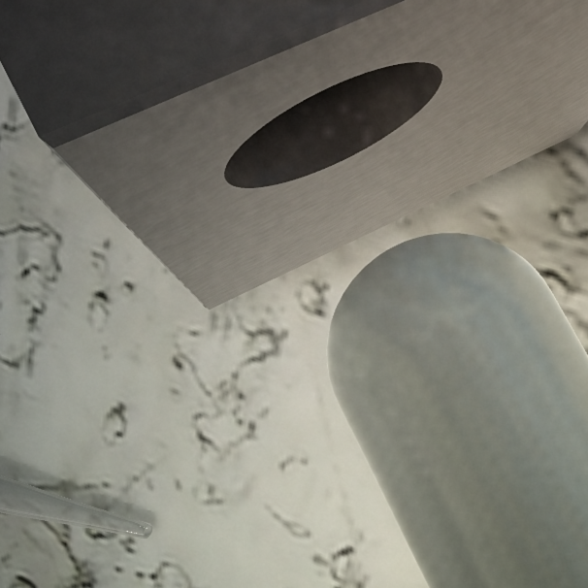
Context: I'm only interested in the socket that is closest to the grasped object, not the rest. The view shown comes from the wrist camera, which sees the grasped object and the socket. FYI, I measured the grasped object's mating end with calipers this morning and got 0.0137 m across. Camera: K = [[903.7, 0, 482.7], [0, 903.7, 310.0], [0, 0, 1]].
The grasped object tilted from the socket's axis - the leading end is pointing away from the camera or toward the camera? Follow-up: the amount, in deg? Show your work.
Leading end at [394, 249]
20 mm back along its center line: [560, 563]
If it were straight, that would be at [556, 560]
The difference has a component of 4.9 px toward the camera
At about 4.34 px/mm, that's 4.9 / 4.34 = 1.1 mm
Its rear end leans asin(1.1 / 20) = 3° that way, so its leading end points away from the camera
Final answer: 3° away
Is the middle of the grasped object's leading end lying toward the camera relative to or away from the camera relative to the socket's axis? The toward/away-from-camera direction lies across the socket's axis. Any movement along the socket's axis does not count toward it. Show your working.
Leading end at [394, 249], socket at [336, 129]
Gap along the axis ≈ 9.0 mm
Pushed straight in, it lands at [322, 112]
Its miss has a component of 21.4 px toward the camera
Scale that way ≈ 5.08 px/mm
Offset = 21.4 / 5.08 = 4.2 mm
Final answer: Toward
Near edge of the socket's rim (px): [317, 92]
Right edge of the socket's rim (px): [442, 75]
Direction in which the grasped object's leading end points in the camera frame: [-0.47, -0.88, 0.10]
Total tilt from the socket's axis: 3°
